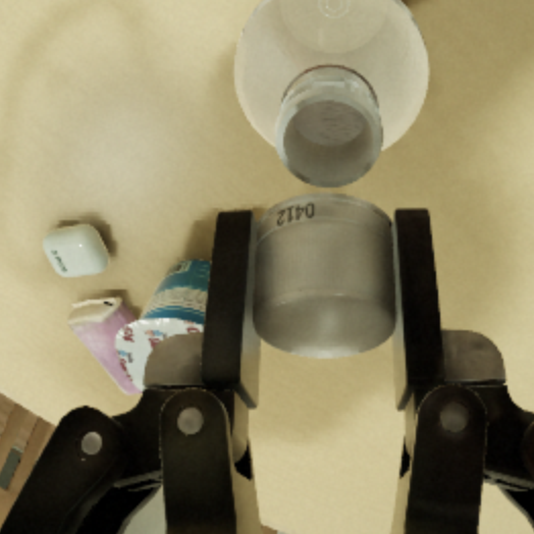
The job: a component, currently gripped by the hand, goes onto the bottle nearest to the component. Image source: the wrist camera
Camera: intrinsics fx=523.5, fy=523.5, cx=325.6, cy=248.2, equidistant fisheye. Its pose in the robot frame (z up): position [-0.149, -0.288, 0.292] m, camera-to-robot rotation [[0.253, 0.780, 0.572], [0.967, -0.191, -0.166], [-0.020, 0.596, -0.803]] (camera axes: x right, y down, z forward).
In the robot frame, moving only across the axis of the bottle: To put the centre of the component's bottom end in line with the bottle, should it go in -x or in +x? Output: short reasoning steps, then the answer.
Move right ≈ 0.0 mm, along [0.28, 0.96, 0.00]
Move away from the camera ≈ -15.6 mm, along [0.96, -0.28, 0.00]
x: 0.0 × 0.28 + -15.6 × 0.96 = -15.0 mm
Answer: -x
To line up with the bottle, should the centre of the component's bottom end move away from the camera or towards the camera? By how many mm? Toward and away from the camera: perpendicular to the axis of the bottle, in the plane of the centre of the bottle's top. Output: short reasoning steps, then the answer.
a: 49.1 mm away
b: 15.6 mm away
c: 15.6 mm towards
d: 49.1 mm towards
Leading end at [325, 238], bottle at [328, 142]
Gap along the axis ≈ 17.5 mm
Pushed straight on, it lands at [326, 198]
Its miss has a component of 55.7 px away from the camera
Scale that way ≈ 3.56 px/mm
Offset = 55.7 / 3.56 = 15.6 mm
Answer: c
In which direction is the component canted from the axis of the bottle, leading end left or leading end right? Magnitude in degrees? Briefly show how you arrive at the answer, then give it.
Leading end at [325, 238]
20 mm back along its center line: [324, 316]
If it were straight, that would be at [322, 297]
The difference has a component of 2.5 px right
At about 4.97 px/mm, that's 2.5 / 4.97 = 0.5 mm
Its back end leans asin(0.5 / 20) = 1° that way, so its leading end points left
Answer: 1° left
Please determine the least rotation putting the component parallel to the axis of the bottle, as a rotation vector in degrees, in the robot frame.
[-4, -18, 0]
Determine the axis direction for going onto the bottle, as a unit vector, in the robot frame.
[0.00, 0.00, -1.00]
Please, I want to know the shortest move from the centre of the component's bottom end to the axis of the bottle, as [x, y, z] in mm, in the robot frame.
[-15.0, 4.4, 0.0]
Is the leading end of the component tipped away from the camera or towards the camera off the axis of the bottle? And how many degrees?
18° towards
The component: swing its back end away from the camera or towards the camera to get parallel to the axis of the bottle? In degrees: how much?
18° towards
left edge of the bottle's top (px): [275, 141]
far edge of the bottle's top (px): [326, 188]
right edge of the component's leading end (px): [396, 239]
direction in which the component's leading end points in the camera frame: [0.00, -0.82, 0.57]
